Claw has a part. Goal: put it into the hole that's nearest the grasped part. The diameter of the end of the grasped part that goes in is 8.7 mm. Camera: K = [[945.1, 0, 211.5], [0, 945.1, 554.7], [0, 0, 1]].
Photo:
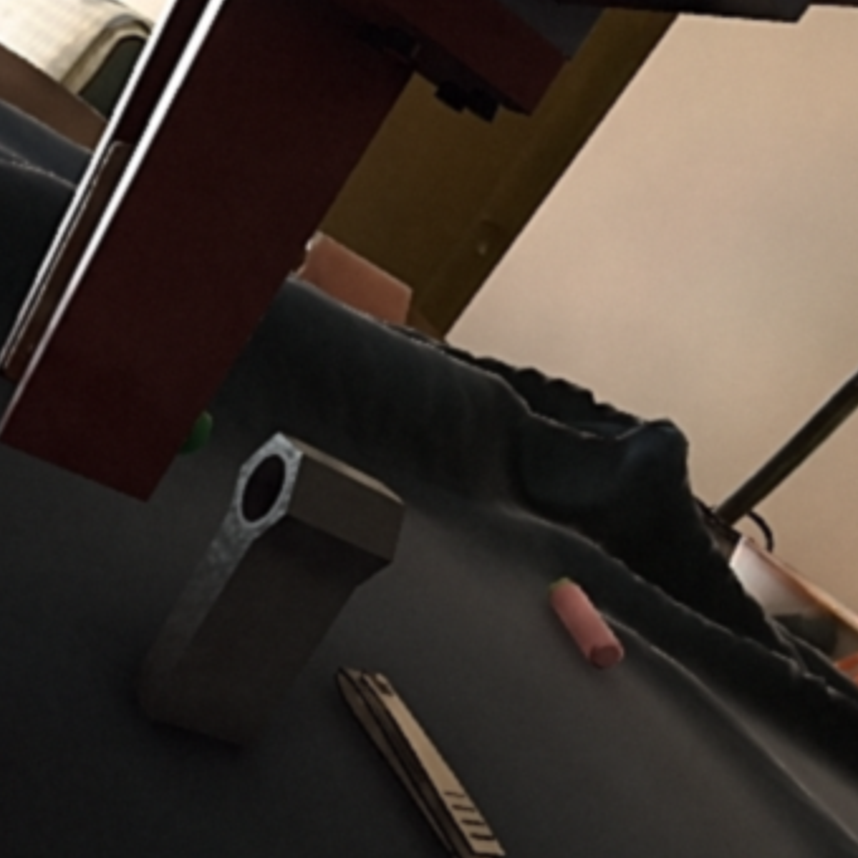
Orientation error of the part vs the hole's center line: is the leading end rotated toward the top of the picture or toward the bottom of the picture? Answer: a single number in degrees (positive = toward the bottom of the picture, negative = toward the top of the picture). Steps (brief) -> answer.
Leading end at (207, 435)
10 mm back along its center line: (151, 416)
If it were straight, that would be at (154, 410)
The difference has a component of 7.4 px toward the bottom of the picture
At about 6.44 px/mm, that's 7.4 / 6.44 = 1.1 mm
Its tail end leans asin(1.1 / 10) = 6° that way, so its leading end points toward the top of the picture
Answer: -6
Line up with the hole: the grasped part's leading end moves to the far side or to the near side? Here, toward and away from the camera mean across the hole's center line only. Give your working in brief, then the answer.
Leading end at (207, 435), hole at (262, 488)
Gap along the axis ≈ 12.3 mm
Pushed straight in, it lands at (267, 464)
Its miss has a component of 5.9 px to the far side
Scale that way ≈ 2.94 px/mm
Offset = 5.9 / 2.94 = 2.0 mm
Answer: near side
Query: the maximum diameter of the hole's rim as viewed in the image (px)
74 px
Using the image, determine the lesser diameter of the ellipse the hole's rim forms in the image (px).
36 px
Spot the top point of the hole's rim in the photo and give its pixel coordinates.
(278, 454)
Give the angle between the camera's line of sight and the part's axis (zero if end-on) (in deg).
68 deg
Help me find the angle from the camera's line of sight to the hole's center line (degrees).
61 deg
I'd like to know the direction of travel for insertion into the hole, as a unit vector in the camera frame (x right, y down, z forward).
[0.81, 0.33, 0.47]
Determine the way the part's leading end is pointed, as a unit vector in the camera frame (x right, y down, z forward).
[0.88, 0.24, 0.41]
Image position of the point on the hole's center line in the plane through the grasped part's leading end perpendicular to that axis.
(201, 459)
